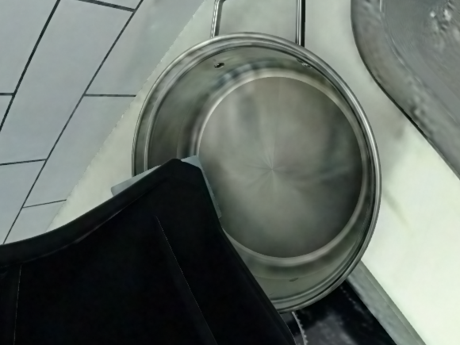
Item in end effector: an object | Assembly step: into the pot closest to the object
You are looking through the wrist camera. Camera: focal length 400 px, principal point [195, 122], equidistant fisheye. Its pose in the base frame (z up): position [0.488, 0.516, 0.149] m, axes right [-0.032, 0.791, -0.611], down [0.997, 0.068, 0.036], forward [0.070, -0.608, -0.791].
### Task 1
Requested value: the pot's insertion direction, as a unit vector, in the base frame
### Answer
[0.00, 0.00, -1.00]
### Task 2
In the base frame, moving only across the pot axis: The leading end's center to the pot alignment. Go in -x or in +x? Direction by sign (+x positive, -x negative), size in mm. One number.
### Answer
-8.1
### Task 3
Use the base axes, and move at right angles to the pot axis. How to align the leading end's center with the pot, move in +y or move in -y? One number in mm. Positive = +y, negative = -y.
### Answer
18.7
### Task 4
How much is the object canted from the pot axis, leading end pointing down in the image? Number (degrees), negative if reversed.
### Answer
-5
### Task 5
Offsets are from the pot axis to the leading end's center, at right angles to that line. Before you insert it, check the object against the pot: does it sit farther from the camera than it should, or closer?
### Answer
Farther
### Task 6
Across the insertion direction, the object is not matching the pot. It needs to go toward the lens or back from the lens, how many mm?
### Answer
Toward the lens, 20.4 mm.
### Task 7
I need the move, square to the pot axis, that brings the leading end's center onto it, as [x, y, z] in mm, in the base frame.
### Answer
[-8.1, 18.7, 0.0]
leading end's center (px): [185, 194]
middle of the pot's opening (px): [233, 180]
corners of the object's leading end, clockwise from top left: [151, 175], [197, 153], [223, 216], [174, 231]
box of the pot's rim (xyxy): [135, 37, 373, 310]
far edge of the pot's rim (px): [140, 206]
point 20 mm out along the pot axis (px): [197, 190]
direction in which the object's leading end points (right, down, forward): [0.56, -0.10, 0.82]
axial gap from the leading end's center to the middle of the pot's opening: 2.3 mm
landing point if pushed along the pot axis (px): [189, 193]
